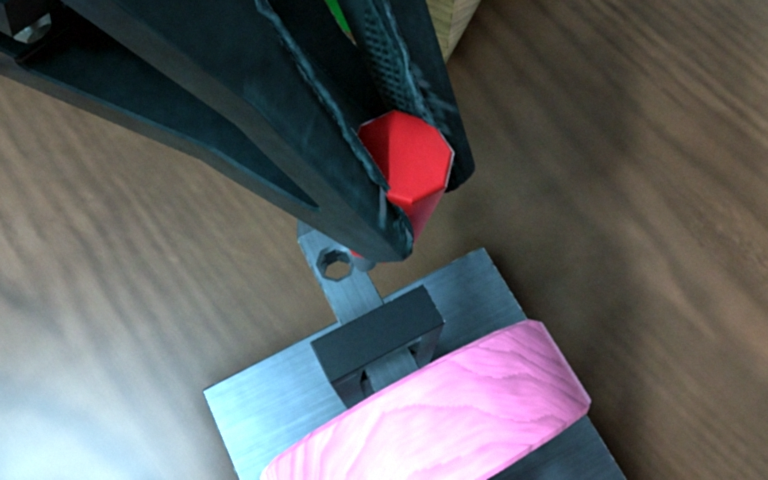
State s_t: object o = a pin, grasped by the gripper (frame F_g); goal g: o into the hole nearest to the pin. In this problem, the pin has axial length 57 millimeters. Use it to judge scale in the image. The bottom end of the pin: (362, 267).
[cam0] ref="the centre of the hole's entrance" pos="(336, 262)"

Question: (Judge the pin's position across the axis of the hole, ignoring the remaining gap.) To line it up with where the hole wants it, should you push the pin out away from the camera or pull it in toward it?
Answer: Push out
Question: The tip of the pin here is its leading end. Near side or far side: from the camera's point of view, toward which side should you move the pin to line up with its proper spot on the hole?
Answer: Far side
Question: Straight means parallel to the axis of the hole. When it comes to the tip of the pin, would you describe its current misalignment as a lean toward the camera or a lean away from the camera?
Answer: Away
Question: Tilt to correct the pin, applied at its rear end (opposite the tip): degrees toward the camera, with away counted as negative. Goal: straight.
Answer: -2°
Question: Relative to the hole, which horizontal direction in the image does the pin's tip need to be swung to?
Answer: Right
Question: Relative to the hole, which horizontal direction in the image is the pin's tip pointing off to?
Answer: Left
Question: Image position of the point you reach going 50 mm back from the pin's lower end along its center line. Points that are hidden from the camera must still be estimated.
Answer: (396, 173)
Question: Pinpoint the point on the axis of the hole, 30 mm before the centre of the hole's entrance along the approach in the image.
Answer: (323, 214)
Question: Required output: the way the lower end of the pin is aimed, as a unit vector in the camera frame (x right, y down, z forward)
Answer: [-0.14, 0.34, 0.93]
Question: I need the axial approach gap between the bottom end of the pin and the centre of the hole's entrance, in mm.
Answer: 2.3 mm
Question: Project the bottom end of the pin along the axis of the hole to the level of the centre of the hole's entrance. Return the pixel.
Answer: (362, 270)
